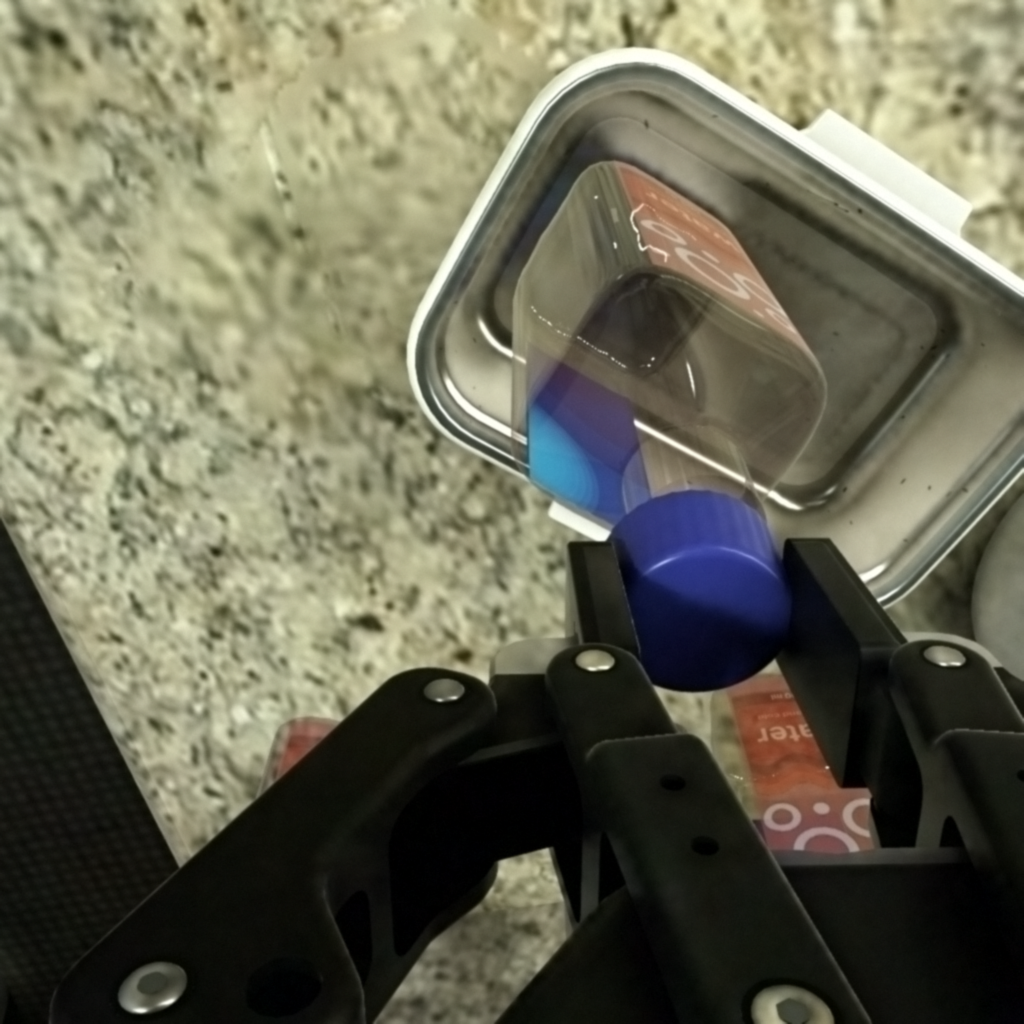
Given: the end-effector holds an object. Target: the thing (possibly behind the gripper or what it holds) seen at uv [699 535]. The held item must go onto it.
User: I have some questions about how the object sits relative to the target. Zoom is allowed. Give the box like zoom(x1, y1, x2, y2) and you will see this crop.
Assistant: zoom(500, 330, 840, 670)
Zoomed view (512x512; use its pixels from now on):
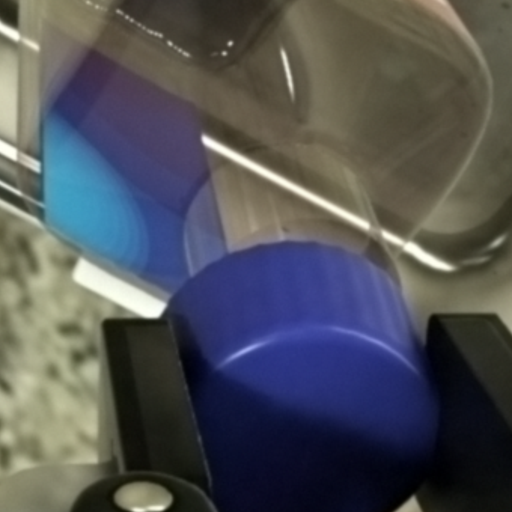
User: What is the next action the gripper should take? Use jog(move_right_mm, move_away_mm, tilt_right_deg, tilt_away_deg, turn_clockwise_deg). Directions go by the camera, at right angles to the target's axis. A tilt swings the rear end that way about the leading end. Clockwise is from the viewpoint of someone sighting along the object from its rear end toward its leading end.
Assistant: jog(3.7, 5.4, 0, -2, 0)
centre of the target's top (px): [300, 308]
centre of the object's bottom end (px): [281, 356]
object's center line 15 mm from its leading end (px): [302, 436]
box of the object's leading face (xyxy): [147, 240, 417, 462]
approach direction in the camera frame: [0.01, -0.50, 0.87]
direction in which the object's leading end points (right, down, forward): [-0.01, -0.52, 0.85]
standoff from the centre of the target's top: 17.3 mm
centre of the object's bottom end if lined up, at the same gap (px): [323, 385]
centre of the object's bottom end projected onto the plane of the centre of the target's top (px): [262, 281]
